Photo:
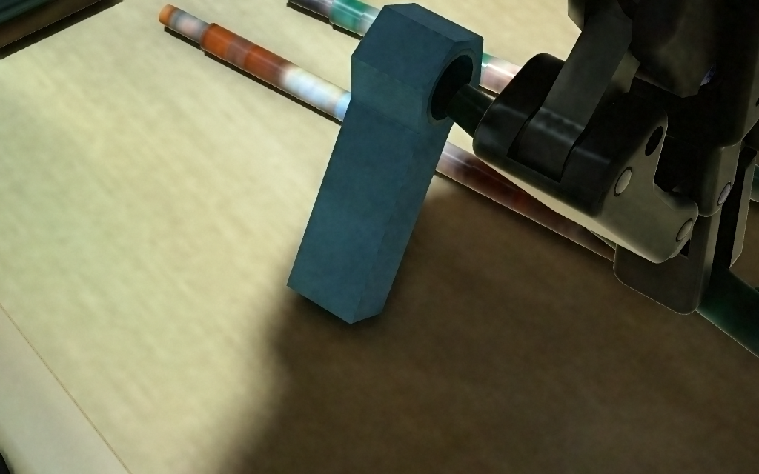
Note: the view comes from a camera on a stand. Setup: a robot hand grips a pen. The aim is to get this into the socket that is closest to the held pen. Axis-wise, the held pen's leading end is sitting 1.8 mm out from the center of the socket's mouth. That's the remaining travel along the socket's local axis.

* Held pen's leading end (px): [456, 98]
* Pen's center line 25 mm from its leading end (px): [539, 160]
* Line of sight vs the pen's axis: 77 degrees
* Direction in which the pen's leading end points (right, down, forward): [-0.77, -0.60, 0.22]
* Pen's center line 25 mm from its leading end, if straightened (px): [543, 144]
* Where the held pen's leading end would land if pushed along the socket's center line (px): [449, 95]
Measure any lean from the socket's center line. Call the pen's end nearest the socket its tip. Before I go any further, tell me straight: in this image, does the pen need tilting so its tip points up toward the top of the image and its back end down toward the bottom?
No
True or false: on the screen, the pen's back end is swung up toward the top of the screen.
False
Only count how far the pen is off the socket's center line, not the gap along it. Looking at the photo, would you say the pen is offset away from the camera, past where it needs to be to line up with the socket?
Yes
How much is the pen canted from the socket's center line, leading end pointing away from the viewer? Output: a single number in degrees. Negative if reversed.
-11
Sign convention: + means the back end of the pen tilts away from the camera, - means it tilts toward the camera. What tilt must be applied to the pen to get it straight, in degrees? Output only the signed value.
-11
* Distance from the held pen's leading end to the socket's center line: 2 mm
